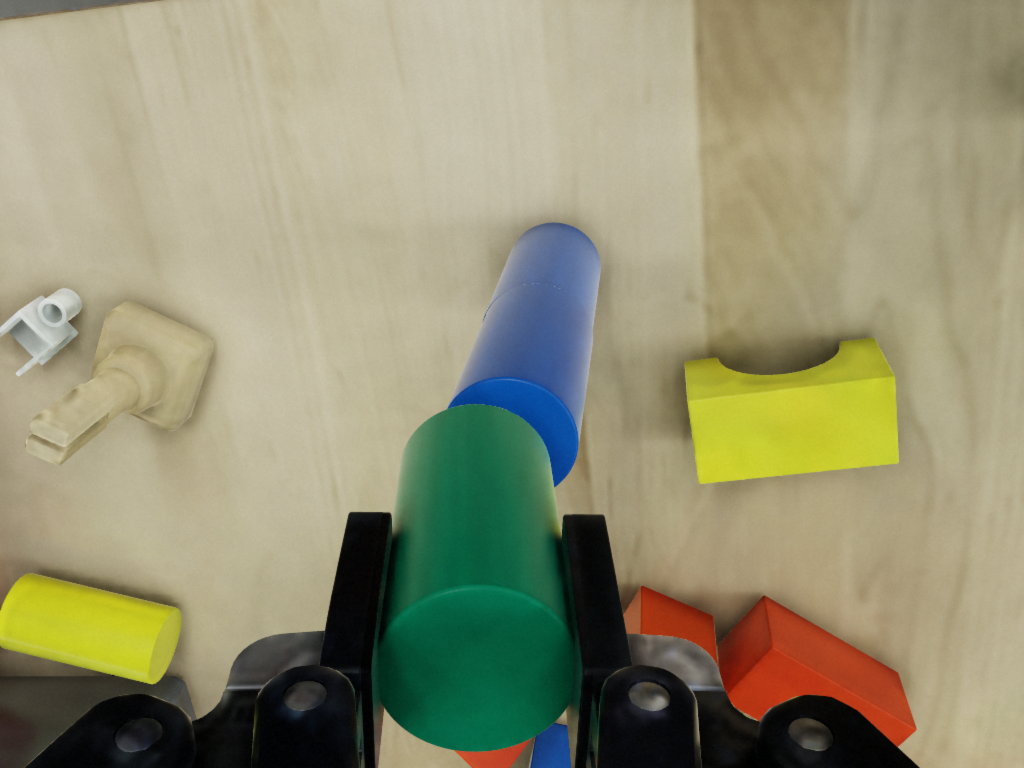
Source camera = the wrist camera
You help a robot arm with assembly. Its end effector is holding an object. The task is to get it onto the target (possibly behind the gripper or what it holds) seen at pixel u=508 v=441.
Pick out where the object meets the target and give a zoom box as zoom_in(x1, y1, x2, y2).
zoom_in(280, 200, 810, 730)
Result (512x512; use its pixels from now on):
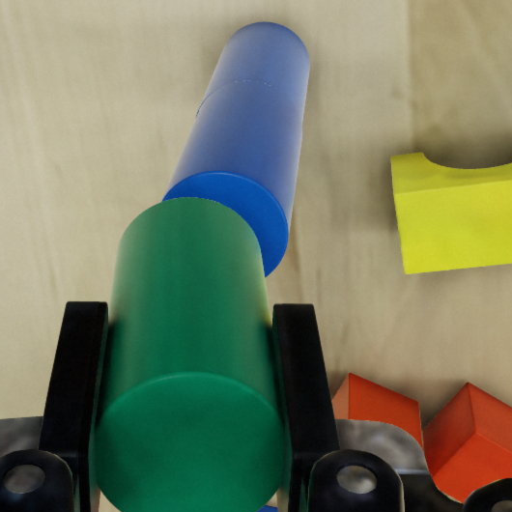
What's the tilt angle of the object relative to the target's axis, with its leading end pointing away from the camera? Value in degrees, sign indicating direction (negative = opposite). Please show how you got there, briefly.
Leading end at (189, 262)
50 mm back along its center line: (190, 417)
If it were straight, that would be at (139, 421)
The difference has a component of 15.6 px closer to the camera
At about 5.07 px/mm, that's 15.6 / 5.07 = 3.1 mm
Its rear end leans asin(3.1 / 50) = 4° that way, so its leading end points farther from the camera
Final answer: 4
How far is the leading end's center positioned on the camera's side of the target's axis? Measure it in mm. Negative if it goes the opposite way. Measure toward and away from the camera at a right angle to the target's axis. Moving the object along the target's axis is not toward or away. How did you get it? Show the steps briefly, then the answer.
Leading end at (189, 262), target at (221, 233)
Gap along the axis ≈ 17.0 mm
Pushed straight on, it lands at (201, 223)
Its miss has a component of 4.0 px closer to the camera
Scale that way ≈ 4.02 px/mm
Offset = 4.0 / 4.02 = 1.0 mm
Final answer: 1.0
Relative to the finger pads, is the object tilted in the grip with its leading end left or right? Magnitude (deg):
0 degrees
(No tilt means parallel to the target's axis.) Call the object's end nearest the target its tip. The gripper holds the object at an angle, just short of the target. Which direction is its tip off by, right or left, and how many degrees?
Left, 8 degrees
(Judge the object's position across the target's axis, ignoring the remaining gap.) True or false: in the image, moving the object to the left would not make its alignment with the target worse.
False
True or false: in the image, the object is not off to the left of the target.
False
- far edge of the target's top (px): (204, 288)
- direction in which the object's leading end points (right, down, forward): [-0.04, -0.40, 0.92]
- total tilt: 9 degrees
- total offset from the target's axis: 4.9 mm
